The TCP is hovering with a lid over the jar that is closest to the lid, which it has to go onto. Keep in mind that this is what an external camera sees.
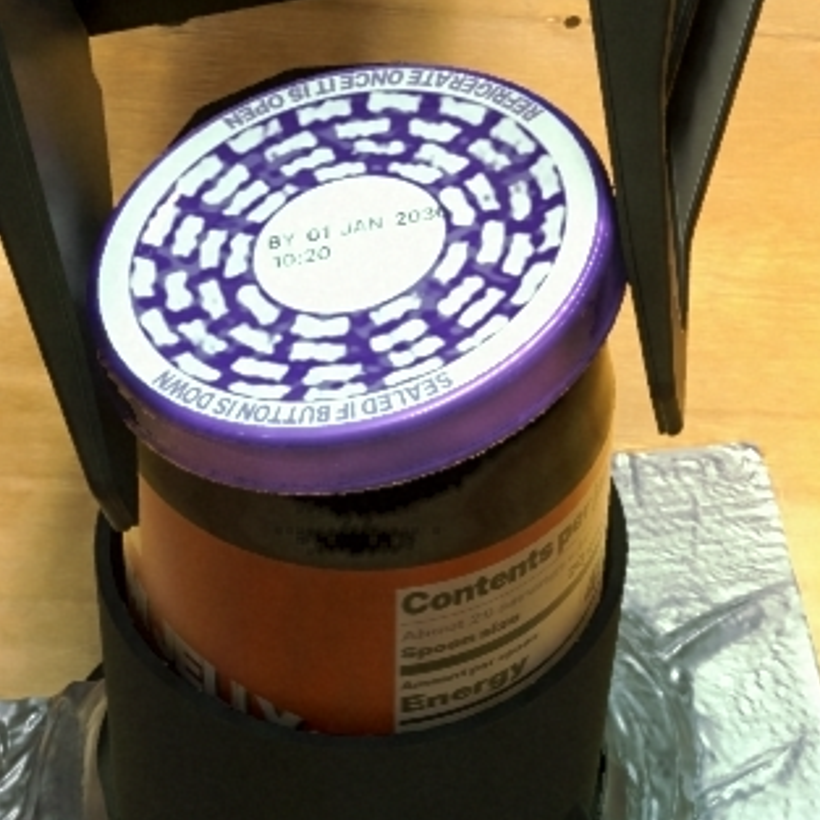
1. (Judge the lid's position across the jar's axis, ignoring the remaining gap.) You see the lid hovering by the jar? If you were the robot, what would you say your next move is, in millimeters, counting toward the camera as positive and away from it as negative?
-30 mm

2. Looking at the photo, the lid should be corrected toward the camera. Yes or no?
No

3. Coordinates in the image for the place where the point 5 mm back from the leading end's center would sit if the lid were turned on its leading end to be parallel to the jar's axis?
(363, 259)

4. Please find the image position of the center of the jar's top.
(367, 198)

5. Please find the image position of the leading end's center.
(363, 289)

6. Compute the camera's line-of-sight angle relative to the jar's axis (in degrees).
49

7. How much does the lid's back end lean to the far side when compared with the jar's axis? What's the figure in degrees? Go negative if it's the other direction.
-1

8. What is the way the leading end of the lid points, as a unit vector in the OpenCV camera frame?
[0.14, 0.72, 0.68]

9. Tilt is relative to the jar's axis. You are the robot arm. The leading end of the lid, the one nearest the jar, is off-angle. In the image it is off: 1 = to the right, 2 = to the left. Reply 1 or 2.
1

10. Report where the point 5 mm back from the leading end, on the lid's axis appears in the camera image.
(354, 261)

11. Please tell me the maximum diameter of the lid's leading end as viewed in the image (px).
544

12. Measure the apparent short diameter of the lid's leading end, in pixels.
370

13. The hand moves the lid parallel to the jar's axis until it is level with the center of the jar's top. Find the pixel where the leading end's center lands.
(363, 357)
